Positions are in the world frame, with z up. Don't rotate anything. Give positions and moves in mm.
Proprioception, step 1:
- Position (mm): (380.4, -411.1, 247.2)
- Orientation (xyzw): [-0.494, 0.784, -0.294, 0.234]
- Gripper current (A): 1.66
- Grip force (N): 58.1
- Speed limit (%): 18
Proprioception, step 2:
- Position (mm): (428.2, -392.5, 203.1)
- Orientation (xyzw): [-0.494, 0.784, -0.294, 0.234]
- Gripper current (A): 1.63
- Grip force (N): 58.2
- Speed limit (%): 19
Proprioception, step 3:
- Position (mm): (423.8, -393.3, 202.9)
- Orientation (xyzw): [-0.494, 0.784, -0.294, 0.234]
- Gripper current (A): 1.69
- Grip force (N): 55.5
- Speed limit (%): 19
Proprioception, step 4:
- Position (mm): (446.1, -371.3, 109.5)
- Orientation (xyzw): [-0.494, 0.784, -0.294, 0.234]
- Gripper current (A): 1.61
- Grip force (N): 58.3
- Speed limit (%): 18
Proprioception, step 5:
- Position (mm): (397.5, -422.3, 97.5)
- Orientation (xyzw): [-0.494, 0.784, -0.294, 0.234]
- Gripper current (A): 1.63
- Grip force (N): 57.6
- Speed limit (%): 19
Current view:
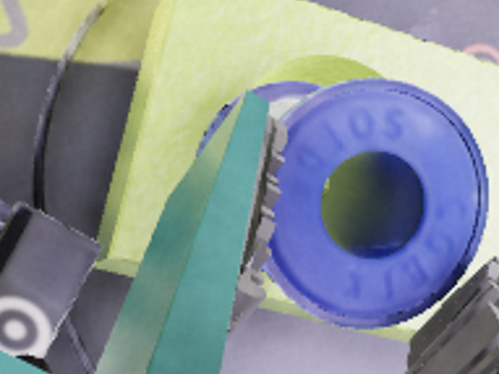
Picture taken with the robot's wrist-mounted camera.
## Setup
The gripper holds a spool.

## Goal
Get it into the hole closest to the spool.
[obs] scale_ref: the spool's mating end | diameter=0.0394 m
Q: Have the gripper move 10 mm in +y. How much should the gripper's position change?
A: (0.0, 10.0, 0.0)
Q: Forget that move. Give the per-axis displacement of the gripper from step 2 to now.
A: (-30.7, -29.8, -105.6)
